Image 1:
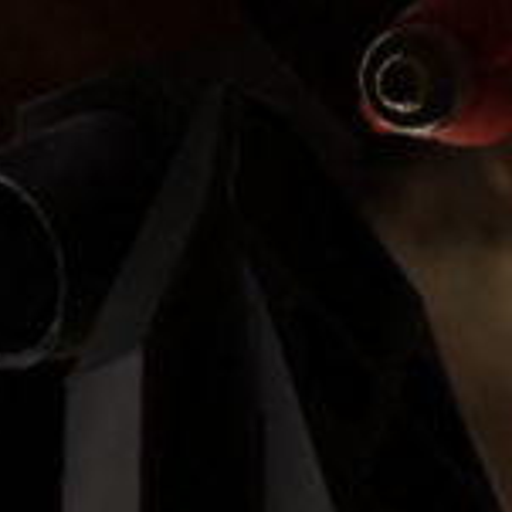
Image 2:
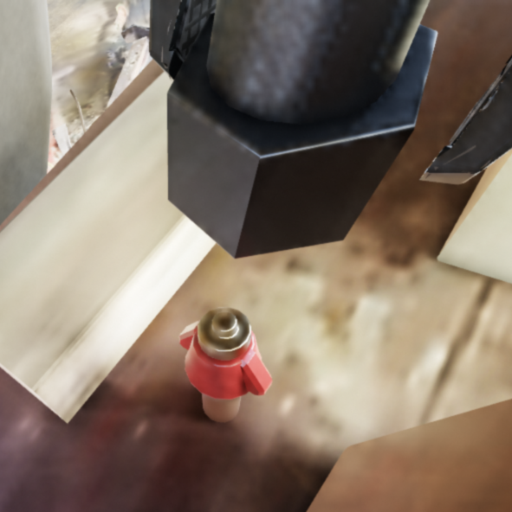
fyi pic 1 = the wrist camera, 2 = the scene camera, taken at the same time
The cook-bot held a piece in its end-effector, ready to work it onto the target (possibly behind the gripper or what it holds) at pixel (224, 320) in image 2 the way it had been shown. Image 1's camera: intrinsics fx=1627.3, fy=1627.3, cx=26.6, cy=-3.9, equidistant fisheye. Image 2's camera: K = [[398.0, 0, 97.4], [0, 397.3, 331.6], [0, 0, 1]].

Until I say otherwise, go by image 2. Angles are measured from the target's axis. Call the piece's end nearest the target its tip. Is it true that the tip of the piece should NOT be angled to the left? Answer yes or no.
yes
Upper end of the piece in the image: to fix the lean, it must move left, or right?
left
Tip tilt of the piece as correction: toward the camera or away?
As correction, the tip should be tilted 5° toward the camera.
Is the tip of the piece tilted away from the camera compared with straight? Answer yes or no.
yes
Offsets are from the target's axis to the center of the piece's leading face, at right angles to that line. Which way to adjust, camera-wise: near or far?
Near.
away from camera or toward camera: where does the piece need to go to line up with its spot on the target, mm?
toward camera, 1.4 mm
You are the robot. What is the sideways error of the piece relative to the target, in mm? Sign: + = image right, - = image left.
+4.0 mm
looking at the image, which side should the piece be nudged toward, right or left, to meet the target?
left
